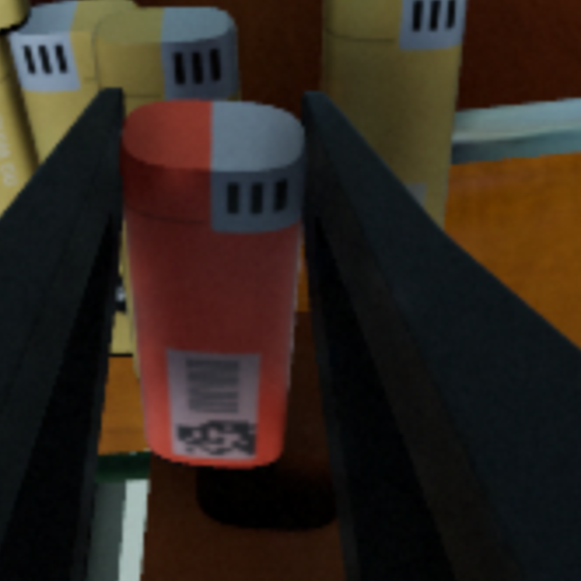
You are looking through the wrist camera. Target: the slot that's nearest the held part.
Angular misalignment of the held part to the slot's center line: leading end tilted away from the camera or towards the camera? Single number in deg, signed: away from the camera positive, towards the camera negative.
10
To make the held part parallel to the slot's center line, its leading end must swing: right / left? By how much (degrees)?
1° right
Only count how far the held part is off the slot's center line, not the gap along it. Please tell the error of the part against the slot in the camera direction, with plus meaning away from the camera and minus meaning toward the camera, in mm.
+2.7 mm
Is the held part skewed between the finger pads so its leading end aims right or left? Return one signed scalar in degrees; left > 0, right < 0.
-1
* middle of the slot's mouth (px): (267, 488)
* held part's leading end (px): (214, 431)
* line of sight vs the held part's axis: 22°
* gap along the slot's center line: 10.0 mm
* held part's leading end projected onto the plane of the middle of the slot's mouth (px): (215, 469)
